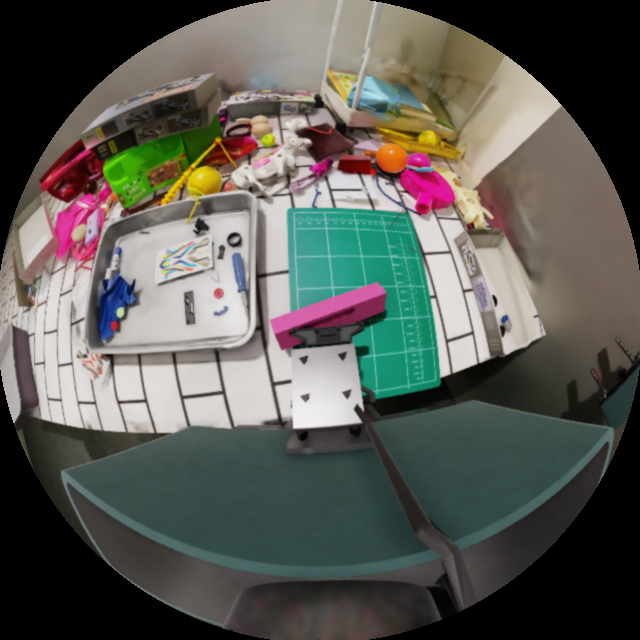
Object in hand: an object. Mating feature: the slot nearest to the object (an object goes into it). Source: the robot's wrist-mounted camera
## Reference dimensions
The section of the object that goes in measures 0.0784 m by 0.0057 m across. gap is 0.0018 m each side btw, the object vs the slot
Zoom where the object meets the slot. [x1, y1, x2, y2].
[250, 260, 370, 380]
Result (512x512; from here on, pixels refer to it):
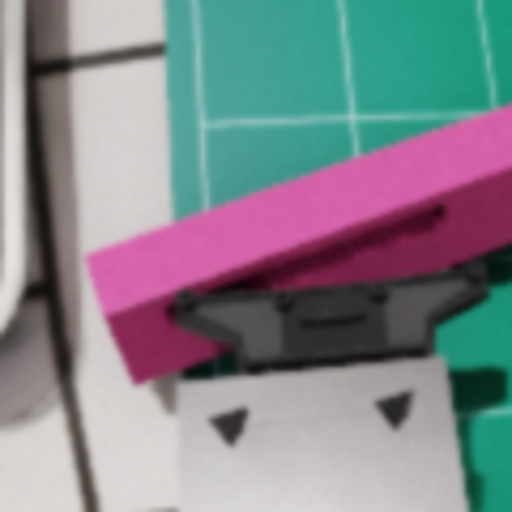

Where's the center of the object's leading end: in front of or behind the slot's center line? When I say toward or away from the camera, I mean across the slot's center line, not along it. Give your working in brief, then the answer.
Leading end at (330, 282), slot at (310, 264)
Gap along the axis ≈ 15.9 mm
Pushed straight in, it lands at (307, 240)
Its miss has a component of 23.0 px toward the viewer
Scale that way ≈ 2.41 px/mm
Offset = 23.0 / 2.41 = 9.5 mm
So: in front

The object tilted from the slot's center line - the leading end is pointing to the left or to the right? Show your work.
Leading end at (330, 282)
20 mm back along its center line: (335, 345)
If it were straight, that would be at (362, 340)
The difference has a component of 26.6 px to the left
At about 4.19 px/mm, that's 26.6 / 4.19 = 6.3 mm
Its tail end leans asin(6.3 / 20) = 18° that way, so its leading end points to the right
So: right

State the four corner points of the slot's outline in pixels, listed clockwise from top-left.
(163, 307), (445, 202), (445, 225), (170, 328)

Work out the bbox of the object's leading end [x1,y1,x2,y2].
[176, 259, 483, 303]

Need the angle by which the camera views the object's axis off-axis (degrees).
50°

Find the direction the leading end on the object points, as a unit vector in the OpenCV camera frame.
[-0.04, -0.74, 0.67]
